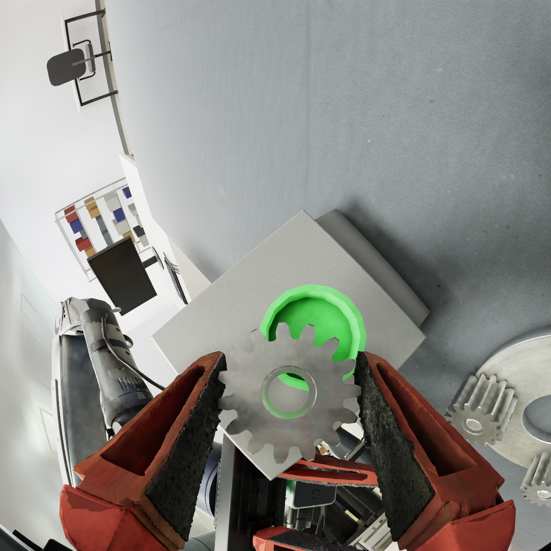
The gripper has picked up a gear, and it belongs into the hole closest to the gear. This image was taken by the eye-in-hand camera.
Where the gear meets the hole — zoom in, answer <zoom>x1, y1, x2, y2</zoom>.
<zoom>110, 210, 430, 530</zoom>
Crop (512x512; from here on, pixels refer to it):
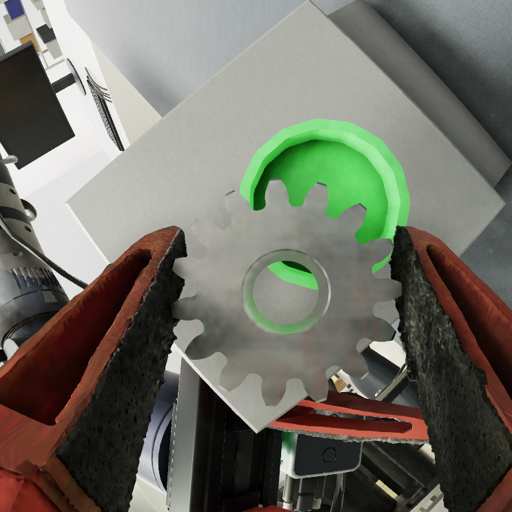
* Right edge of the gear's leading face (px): (376, 289)
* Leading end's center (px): (285, 292)
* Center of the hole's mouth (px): (325, 203)
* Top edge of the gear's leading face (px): (285, 204)
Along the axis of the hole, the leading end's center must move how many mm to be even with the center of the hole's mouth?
Can't tell exactly when looking along the axis: probably 13 to 26 mm. A look from the side would help.
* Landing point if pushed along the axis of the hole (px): (285, 281)
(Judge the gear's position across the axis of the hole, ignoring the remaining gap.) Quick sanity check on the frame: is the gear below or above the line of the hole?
Below
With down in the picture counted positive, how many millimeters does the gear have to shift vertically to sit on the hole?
-22 mm
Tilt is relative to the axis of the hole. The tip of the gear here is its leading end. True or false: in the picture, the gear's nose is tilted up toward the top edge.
False
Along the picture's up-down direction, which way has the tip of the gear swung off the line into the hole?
Downward
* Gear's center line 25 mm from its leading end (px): (285, 292)
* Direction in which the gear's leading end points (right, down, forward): [0.05, 0.41, 0.91]
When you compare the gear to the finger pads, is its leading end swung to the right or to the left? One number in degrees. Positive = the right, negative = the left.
0
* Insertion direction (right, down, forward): [0.04, 0.28, 0.96]
